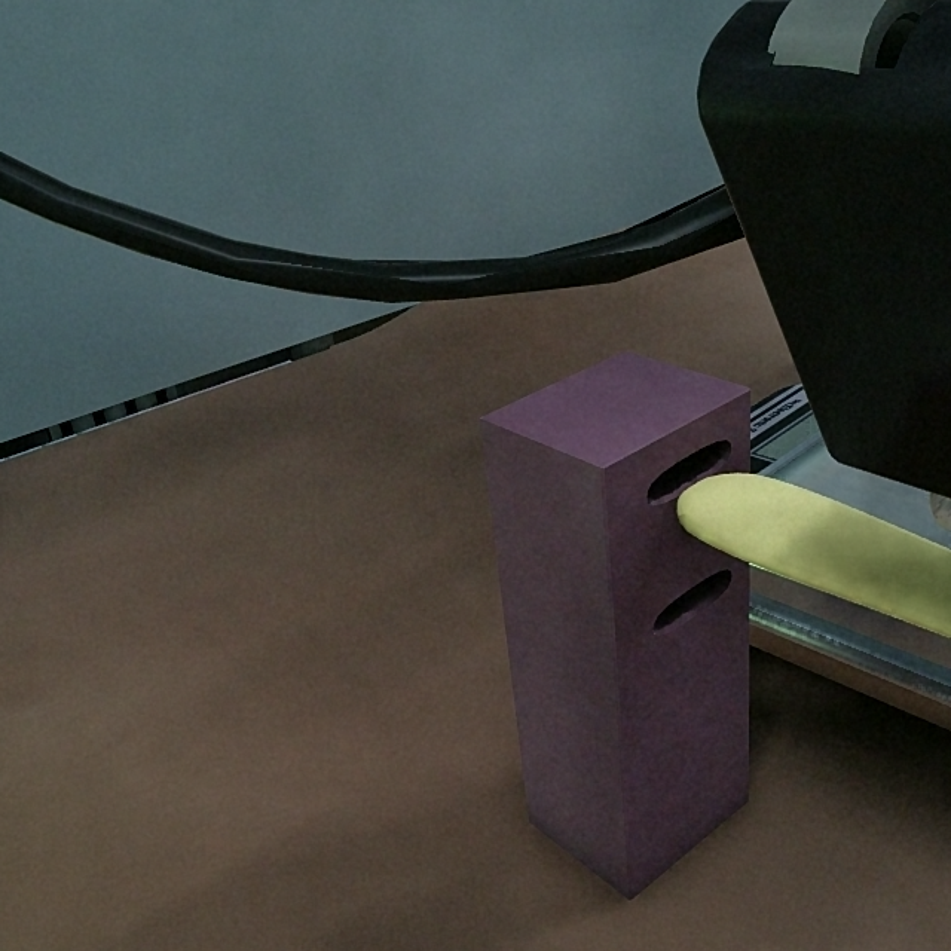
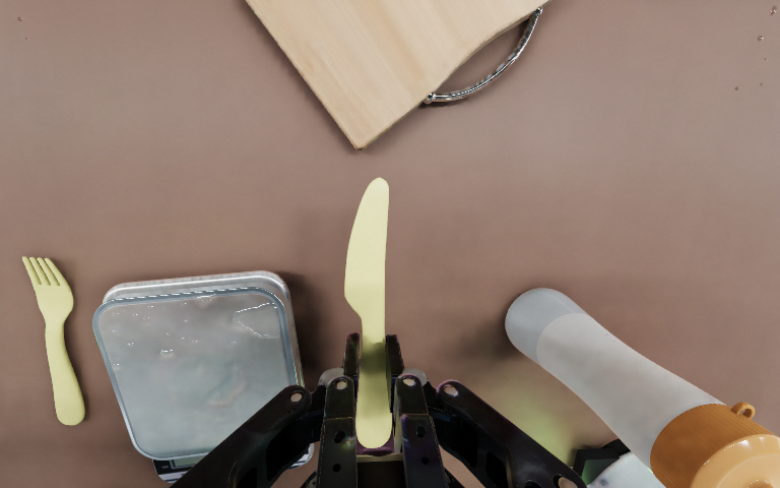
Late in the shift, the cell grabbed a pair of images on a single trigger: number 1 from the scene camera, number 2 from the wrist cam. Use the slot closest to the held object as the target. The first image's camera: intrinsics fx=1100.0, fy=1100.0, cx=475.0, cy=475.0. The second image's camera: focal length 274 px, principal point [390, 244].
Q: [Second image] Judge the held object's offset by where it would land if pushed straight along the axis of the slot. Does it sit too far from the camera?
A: Yes.
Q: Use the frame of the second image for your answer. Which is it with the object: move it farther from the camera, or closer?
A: Move it closer to the camera, 3.7 mm.
